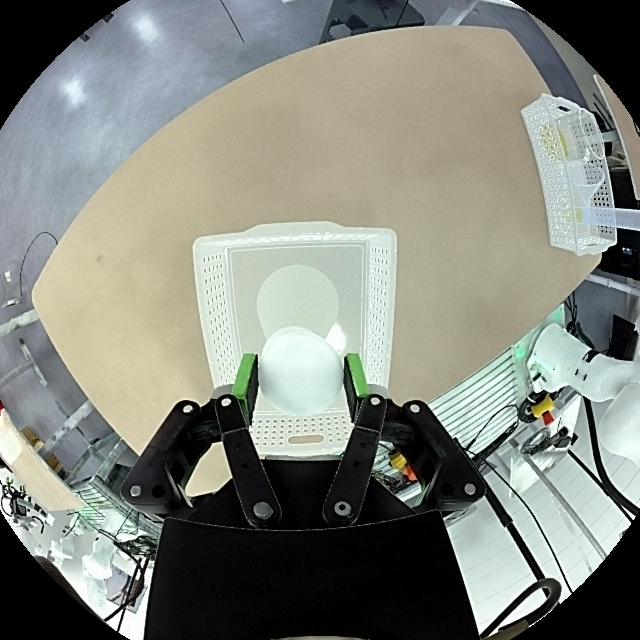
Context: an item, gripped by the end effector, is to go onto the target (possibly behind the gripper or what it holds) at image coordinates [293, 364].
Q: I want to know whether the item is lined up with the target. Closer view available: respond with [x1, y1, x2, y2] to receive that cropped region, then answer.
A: [220, 320, 360, 460]
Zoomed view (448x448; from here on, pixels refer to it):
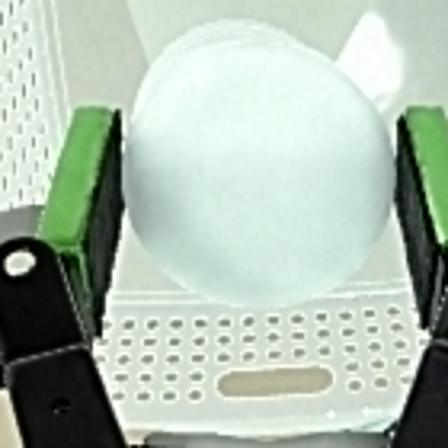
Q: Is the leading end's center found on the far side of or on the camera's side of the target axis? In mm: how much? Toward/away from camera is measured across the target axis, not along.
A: 0 mm
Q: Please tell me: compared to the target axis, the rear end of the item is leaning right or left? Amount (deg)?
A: 1° left
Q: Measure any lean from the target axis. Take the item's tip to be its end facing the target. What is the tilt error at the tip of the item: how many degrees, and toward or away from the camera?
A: 17° away from the camera
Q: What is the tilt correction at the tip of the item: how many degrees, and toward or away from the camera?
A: 17° toward the camera
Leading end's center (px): (258, 167)
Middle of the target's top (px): (235, 141)
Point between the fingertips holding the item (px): (258, 142)
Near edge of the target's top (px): (239, 41)
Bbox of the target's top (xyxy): [130, 42, 341, 229]
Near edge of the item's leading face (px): (264, 37)
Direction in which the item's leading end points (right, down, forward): [-0.07, 0.00, 1.00]
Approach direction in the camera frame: [-0.06, -0.30, 0.95]
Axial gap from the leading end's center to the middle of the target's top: 10 mm
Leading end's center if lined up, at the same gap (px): (234, 164)
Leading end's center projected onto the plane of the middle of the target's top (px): (259, 144)
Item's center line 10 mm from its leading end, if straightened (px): (258, 192)
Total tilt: 18°
